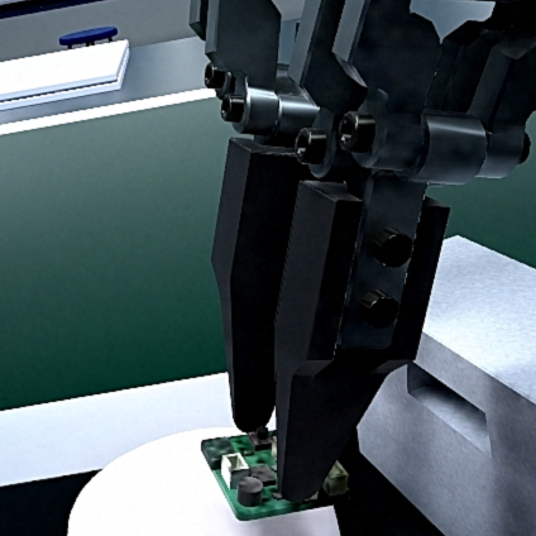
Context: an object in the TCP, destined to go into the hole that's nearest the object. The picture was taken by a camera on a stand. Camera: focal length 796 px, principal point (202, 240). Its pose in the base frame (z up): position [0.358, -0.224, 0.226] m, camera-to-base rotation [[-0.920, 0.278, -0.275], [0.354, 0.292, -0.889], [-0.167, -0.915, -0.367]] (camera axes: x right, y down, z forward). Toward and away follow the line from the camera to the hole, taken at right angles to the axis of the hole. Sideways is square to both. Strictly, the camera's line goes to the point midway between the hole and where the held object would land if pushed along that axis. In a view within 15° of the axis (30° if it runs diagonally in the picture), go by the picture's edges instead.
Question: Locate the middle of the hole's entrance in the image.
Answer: (445, 403)
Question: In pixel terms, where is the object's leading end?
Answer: (325, 452)
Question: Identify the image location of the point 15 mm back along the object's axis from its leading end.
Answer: (256, 463)
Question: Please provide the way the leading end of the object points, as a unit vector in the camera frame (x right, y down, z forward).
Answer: [0.95, -0.06, 0.30]
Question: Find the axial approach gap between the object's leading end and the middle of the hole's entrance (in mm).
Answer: 29 mm
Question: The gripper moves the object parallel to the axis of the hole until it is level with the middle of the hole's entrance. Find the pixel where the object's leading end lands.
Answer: (445, 404)
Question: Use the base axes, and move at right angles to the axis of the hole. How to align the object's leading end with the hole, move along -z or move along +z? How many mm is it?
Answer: 0 mm
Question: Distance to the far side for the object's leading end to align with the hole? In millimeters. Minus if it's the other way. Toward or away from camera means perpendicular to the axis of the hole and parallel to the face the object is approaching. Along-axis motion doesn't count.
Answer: 0
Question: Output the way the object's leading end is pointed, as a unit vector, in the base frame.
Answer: [-0.98, 0.05, -0.21]
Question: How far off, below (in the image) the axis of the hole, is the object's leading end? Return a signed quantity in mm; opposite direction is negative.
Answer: 0
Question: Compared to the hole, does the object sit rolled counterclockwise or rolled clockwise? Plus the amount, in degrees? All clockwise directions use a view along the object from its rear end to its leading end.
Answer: clockwise, 3°
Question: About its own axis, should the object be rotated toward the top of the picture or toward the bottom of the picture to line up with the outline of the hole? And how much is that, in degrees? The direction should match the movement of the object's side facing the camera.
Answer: up, 3°
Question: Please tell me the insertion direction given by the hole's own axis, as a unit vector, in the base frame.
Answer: [-1.00, 0.00, 0.00]
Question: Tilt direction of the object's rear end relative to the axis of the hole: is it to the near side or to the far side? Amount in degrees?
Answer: near side, 6°
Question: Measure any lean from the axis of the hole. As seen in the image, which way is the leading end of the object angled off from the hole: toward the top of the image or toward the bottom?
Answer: bottom
